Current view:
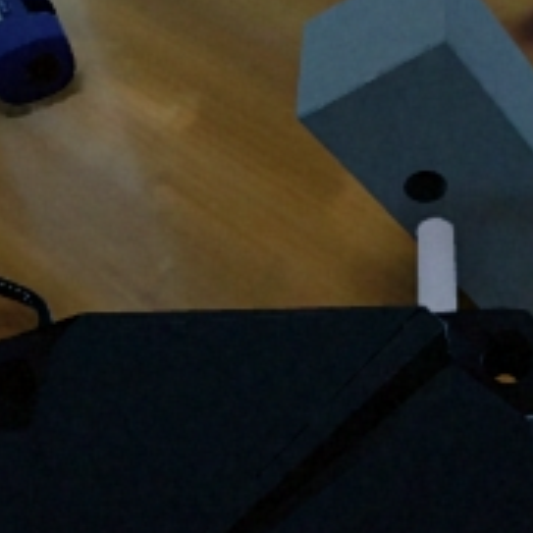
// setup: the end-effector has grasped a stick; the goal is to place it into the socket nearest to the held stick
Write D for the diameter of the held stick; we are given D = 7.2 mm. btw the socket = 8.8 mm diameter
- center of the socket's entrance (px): (425, 187)
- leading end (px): (435, 228)
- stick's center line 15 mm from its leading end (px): (437, 289)
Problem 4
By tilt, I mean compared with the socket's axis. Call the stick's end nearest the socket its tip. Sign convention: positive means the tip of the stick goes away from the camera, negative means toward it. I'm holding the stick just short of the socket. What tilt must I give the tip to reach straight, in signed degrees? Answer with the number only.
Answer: 7
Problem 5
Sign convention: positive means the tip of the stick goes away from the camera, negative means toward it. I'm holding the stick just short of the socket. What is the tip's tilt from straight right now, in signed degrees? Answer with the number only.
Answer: -7
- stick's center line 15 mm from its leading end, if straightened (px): (437, 283)
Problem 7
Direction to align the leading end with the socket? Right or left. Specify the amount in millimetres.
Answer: left, 2 mm
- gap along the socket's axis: 6 mm
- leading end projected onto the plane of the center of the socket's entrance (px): (434, 208)
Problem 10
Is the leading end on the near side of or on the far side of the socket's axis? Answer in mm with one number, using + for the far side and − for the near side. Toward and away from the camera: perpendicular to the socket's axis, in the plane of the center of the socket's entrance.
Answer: +6
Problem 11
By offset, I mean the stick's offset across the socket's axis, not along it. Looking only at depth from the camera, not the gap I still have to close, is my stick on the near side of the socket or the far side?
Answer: It's on the far side.
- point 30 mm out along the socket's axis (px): (429, 299)
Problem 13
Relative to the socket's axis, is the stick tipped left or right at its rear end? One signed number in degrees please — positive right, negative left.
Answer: 0
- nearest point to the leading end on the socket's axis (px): (426, 206)
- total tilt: 7°
